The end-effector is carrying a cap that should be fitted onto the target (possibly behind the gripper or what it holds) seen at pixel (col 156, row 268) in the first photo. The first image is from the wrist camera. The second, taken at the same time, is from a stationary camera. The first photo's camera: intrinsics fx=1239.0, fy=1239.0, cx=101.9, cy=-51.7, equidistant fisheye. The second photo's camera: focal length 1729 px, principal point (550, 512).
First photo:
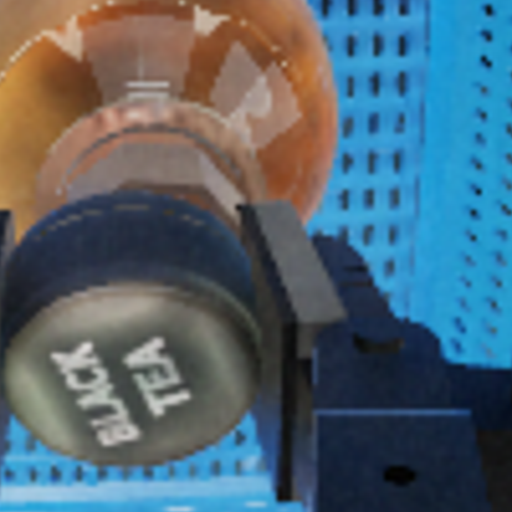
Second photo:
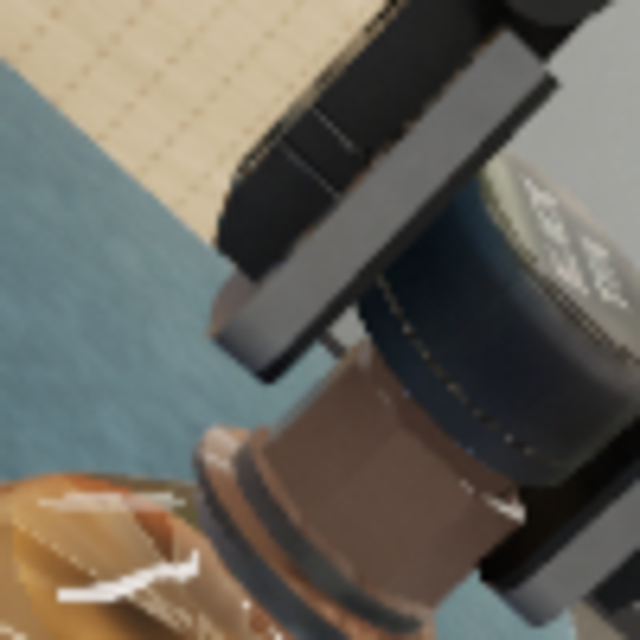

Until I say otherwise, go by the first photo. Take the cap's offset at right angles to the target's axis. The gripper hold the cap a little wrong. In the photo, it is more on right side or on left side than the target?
Left side

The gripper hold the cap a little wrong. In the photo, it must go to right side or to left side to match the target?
Right side

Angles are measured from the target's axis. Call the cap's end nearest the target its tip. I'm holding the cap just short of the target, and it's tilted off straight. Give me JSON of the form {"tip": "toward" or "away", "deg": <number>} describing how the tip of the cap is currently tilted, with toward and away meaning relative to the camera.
{"tip": "toward", "deg": 10}

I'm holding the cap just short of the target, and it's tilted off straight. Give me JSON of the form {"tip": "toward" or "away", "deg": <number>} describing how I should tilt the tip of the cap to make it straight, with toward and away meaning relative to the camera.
{"tip": "away", "deg": 10}

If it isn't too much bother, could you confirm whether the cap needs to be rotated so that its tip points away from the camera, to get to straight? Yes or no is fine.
Yes
